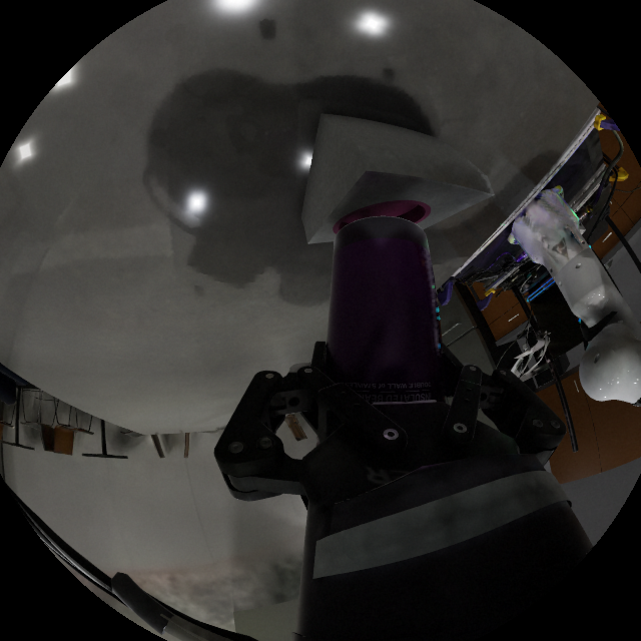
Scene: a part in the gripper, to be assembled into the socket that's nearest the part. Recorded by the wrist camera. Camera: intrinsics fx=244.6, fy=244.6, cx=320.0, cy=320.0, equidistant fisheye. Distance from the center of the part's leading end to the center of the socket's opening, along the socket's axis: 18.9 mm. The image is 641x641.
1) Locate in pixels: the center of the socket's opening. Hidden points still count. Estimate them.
[382, 221]
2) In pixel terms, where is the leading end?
[380, 241]
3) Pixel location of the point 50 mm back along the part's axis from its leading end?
[383, 308]
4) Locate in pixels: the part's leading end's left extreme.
[336, 245]
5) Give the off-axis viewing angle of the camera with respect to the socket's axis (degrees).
72°
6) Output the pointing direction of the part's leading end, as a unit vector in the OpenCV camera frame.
[0.04, -0.98, 0.19]
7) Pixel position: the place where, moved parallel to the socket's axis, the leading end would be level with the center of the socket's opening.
[374, 217]
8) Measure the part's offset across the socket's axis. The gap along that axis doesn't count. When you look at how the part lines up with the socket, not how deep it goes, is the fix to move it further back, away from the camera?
Yes
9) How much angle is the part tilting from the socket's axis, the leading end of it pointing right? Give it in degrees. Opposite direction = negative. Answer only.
8
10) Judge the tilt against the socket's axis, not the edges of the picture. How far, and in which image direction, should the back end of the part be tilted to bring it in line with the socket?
8° to the right
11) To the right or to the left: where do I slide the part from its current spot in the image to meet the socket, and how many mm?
To the right, 5 mm
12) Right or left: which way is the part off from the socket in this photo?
It's off to the left.
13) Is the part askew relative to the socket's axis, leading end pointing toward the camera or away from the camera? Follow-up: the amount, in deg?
Away, 16°
